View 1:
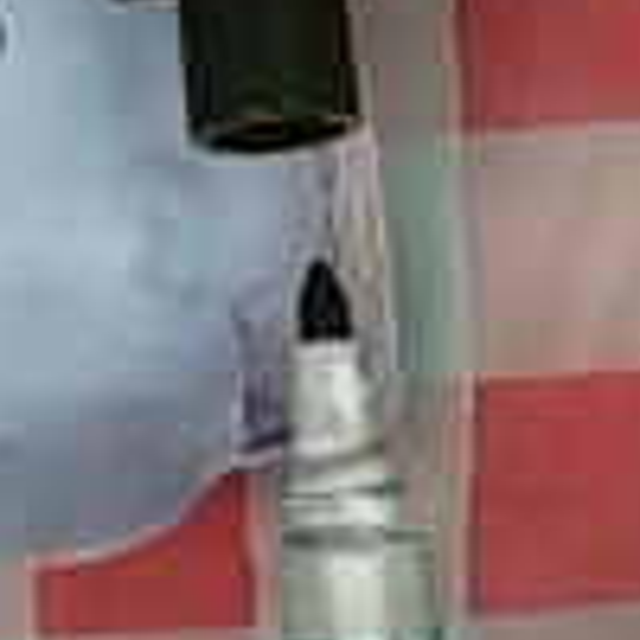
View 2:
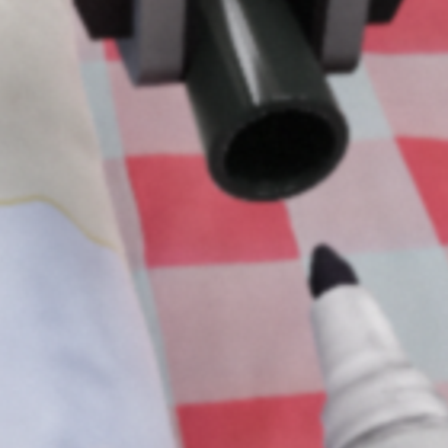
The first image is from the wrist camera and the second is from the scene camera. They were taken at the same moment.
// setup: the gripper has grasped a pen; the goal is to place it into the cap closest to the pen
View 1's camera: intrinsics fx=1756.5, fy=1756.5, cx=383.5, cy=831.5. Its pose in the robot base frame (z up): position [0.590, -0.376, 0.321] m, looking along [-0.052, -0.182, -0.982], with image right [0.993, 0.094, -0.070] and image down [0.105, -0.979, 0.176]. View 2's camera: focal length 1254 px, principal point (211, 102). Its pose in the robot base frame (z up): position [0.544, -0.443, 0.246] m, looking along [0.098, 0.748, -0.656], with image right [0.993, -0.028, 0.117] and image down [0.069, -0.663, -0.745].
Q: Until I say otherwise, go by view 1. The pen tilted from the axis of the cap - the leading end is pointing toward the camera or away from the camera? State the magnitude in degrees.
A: Toward, 2°
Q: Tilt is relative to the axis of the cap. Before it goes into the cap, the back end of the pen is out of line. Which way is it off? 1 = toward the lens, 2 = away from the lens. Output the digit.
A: 2
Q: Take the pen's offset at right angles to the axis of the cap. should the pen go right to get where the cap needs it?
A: no
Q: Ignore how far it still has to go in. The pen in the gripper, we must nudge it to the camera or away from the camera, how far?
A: To the camera, 3.5 mm.
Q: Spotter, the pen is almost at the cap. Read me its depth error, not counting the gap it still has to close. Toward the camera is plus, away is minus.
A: -3.5 mm
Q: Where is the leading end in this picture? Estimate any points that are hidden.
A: (317, 261)
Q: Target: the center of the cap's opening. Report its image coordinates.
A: (277, 135)
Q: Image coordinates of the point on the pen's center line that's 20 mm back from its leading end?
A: (342, 474)
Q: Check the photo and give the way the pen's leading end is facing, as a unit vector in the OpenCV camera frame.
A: [-0.12, -0.97, -0.21]
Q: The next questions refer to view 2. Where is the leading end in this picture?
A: (320, 248)
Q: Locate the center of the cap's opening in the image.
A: (279, 152)
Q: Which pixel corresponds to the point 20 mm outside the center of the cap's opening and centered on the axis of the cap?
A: (333, 292)
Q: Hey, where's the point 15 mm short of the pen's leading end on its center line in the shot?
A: (363, 365)
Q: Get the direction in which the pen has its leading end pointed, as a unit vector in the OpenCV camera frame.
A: [-0.23, -0.69, 0.68]
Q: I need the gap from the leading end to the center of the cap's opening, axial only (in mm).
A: 11.0 mm
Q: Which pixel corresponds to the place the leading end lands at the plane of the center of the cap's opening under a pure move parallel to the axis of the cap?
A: (292, 175)
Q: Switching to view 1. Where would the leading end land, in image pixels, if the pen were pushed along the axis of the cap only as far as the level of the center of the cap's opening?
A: (304, 140)
